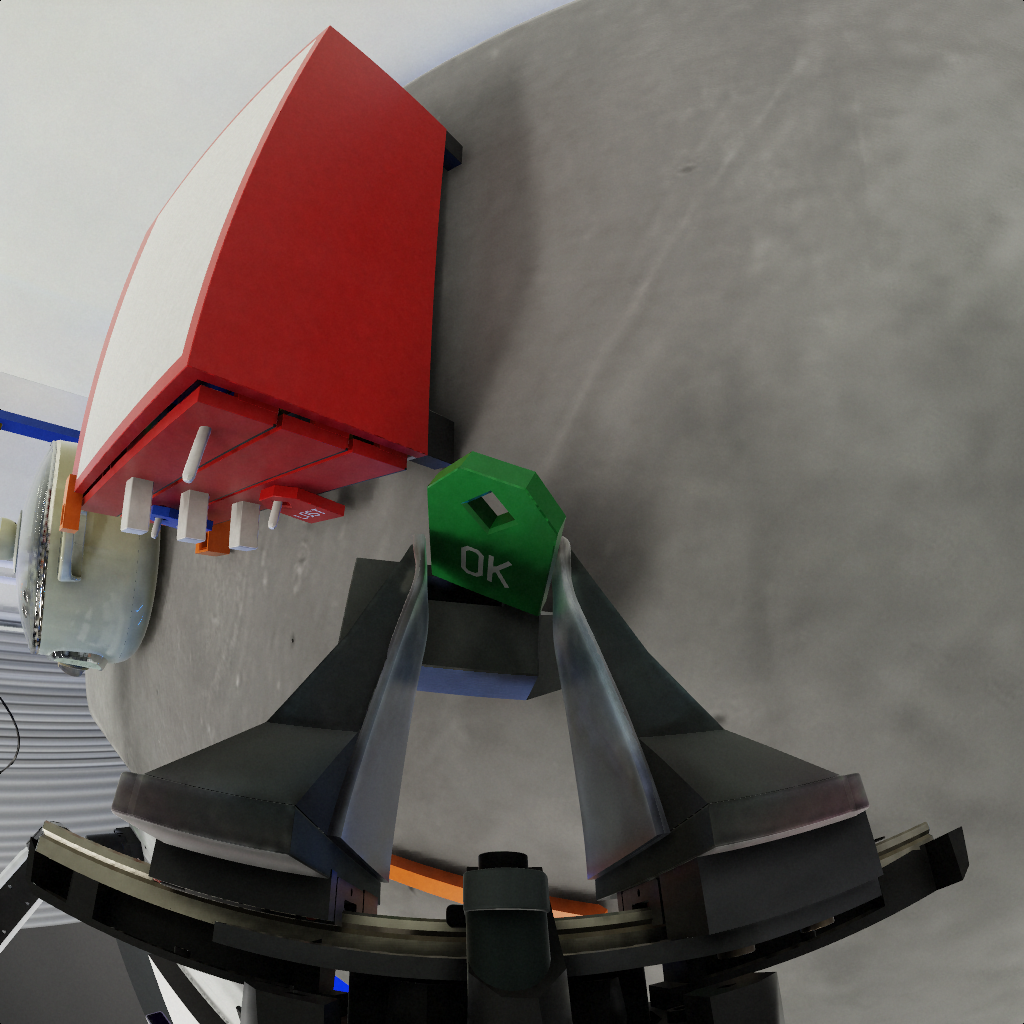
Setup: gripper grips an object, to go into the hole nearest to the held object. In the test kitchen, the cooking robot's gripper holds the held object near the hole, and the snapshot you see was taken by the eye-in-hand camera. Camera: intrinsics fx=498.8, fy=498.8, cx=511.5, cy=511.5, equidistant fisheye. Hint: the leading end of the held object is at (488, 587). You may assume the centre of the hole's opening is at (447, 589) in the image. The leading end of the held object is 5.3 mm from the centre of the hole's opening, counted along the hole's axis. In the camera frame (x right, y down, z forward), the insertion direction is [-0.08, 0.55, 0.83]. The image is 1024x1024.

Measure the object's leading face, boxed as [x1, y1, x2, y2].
[431, 559, 546, 617]
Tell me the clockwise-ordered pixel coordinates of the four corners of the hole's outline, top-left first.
(393, 572), (506, 582), (504, 606), (388, 595)
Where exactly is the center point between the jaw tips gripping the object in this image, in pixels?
(489, 559)
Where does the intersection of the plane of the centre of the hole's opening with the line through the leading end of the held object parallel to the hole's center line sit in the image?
(487, 595)
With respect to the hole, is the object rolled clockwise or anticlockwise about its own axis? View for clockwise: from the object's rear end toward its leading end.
Clockwise
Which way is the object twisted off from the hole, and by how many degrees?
Clockwise, 20°
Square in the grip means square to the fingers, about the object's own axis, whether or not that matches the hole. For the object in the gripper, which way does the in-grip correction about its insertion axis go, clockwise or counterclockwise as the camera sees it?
counterclockwise
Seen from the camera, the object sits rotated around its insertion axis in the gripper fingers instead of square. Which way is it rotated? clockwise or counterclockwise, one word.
clockwise
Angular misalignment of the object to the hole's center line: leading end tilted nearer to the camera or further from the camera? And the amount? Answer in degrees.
11 degrees nearer
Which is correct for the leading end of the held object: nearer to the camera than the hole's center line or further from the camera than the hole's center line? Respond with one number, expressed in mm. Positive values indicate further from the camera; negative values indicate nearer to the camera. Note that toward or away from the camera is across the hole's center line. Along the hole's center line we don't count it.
-2
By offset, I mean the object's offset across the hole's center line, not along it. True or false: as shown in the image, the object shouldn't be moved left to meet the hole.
False
